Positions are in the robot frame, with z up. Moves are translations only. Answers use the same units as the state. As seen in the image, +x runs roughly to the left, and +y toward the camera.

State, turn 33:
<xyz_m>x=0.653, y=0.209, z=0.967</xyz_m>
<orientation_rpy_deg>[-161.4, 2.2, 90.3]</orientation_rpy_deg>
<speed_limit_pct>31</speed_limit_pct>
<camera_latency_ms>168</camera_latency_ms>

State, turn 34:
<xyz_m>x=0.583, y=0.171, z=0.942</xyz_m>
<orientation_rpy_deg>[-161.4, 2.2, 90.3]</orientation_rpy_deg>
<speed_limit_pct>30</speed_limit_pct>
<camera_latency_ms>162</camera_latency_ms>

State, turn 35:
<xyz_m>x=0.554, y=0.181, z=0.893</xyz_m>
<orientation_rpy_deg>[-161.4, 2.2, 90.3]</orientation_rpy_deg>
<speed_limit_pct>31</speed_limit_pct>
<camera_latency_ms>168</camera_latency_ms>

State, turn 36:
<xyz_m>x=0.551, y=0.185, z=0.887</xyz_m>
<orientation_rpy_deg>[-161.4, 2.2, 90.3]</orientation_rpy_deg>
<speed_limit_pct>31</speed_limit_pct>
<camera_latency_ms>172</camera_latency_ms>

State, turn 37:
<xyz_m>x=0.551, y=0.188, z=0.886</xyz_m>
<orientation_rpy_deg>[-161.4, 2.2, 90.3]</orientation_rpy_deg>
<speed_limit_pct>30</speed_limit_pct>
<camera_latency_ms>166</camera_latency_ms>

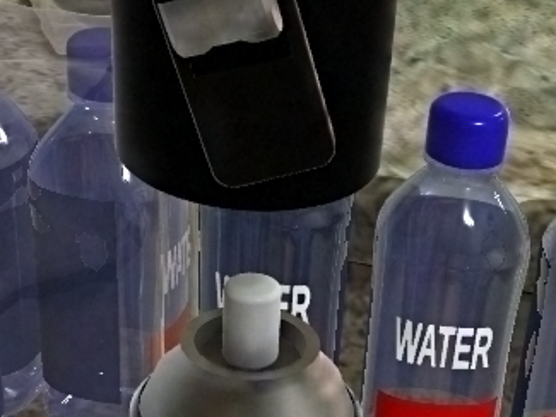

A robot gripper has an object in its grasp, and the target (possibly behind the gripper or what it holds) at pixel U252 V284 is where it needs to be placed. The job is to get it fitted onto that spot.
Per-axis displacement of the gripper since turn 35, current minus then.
x=-0.003, y=0.007, z=-0.007
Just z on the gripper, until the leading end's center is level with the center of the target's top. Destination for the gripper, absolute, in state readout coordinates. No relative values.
x=0.551, y=0.188, z=0.856
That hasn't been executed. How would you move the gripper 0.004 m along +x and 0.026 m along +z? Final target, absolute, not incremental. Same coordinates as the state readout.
x=0.555, y=0.188, z=0.912
